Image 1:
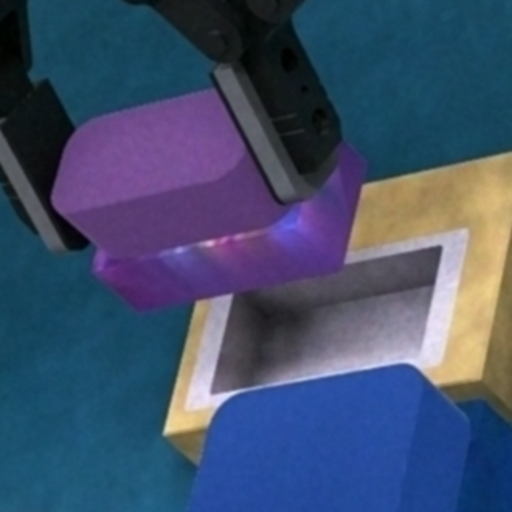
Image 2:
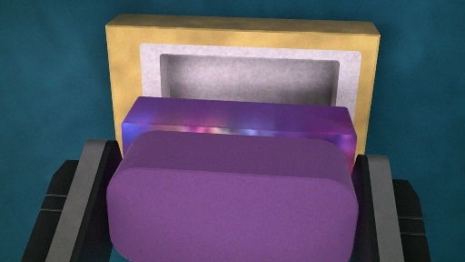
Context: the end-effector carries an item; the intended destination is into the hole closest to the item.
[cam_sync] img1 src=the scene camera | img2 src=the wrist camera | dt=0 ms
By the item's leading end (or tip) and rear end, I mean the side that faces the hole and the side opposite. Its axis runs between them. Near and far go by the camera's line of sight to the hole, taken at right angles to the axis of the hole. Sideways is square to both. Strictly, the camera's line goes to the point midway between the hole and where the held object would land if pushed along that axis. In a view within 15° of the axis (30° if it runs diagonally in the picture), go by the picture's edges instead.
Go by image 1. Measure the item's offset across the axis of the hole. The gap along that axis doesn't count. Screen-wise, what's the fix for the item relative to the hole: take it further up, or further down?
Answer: Take it further down on the screen.
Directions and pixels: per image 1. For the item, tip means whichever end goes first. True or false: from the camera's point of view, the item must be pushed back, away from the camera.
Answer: False
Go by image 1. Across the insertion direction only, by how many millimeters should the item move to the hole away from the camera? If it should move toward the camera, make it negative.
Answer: -2 mm
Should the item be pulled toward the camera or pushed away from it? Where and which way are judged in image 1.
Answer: pulled
